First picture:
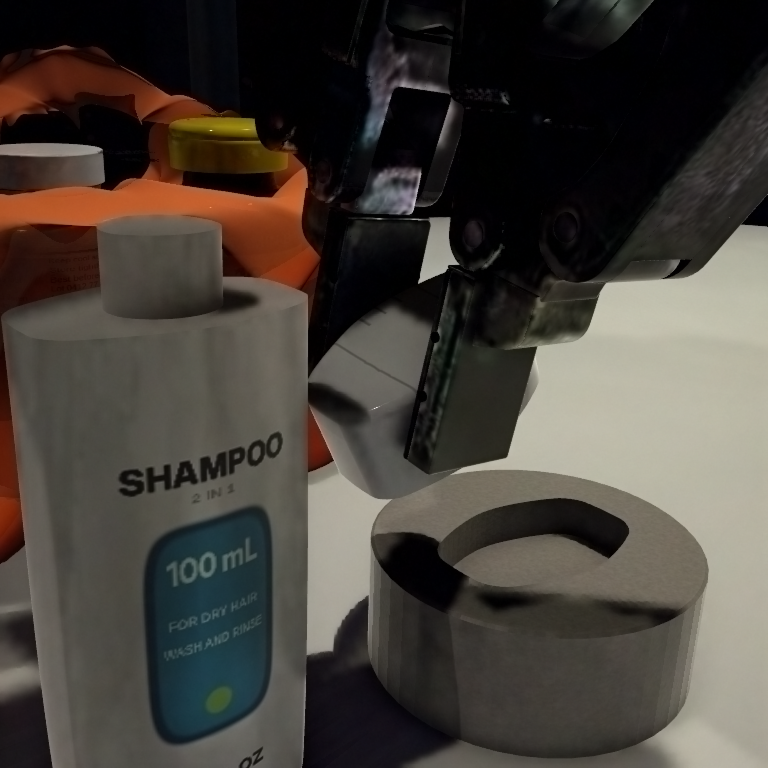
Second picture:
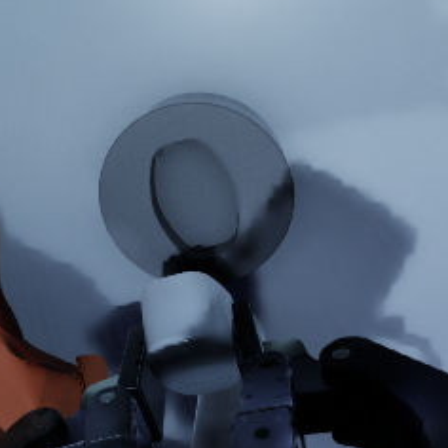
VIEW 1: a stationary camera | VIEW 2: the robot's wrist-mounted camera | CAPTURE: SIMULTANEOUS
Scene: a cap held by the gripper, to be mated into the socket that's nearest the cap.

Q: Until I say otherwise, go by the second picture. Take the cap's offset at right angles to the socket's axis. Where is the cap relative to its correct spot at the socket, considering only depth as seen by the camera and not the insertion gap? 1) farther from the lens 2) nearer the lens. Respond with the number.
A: 1

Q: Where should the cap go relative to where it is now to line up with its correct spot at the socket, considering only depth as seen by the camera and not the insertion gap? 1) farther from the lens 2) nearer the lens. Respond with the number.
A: 2

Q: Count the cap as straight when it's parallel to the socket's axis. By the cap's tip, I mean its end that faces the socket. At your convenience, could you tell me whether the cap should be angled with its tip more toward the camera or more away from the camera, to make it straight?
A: Away

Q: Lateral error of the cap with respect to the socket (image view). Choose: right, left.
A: Right

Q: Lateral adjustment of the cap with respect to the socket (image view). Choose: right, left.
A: Left

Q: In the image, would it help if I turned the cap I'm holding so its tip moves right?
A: Yes

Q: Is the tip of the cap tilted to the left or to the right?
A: The tip is tilted to the left.
